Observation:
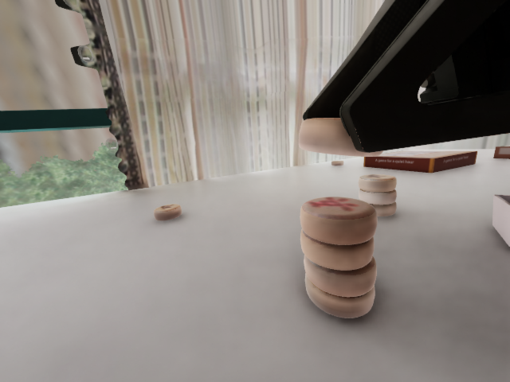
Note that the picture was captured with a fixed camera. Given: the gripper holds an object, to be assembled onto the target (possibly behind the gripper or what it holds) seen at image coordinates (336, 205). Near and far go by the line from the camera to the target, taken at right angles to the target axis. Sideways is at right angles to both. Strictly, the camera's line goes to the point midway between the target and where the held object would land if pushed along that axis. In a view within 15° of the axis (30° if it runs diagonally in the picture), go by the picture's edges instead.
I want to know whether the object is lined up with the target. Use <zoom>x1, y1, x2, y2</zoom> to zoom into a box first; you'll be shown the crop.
<zoom>280, 120, 420, 260</zoom>
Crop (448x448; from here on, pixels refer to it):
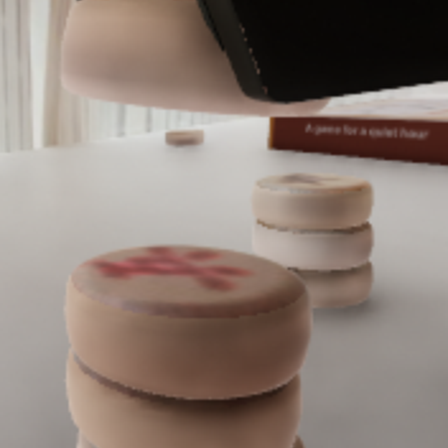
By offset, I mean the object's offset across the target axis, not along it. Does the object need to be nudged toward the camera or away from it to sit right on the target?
Away from it
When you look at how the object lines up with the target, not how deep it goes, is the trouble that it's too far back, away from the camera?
No
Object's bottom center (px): (182, 102)
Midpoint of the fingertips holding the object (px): (148, 31)
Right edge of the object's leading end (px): (322, 115)
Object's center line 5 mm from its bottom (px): (191, 54)
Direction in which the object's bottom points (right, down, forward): [-0.06, 0.95, 0.30]
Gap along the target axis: 19.8 mm
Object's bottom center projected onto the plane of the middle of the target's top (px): (180, 277)
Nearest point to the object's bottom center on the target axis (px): (182, 101)
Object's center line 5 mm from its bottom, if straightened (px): (183, 54)
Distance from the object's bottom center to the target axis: 2.1 mm
